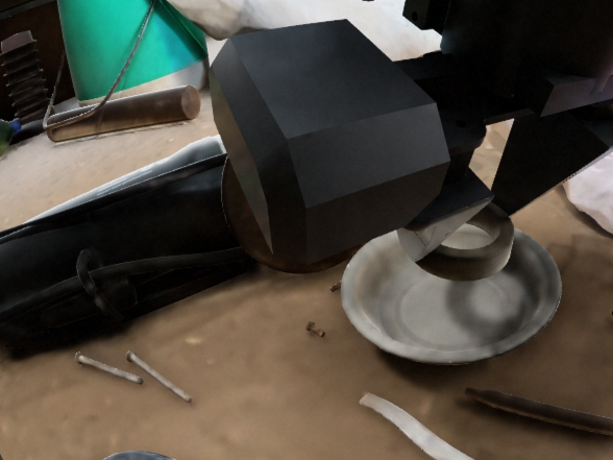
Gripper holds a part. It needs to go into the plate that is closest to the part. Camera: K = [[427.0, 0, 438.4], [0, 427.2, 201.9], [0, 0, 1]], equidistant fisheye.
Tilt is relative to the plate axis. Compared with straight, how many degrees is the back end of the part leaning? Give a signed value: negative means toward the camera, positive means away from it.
-4°

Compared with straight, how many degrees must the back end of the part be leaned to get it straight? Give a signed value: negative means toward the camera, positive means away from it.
+4°

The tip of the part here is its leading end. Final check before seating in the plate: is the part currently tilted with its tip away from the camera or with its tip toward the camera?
It is tilted with its tip 4° away from the camera.

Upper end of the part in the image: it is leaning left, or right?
right

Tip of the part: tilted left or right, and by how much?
Left by 6°

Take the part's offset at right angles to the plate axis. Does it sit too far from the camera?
Yes.

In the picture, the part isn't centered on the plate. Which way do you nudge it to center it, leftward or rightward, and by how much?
Leftward, 4.3 mm

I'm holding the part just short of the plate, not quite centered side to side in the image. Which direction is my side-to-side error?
Rightward.
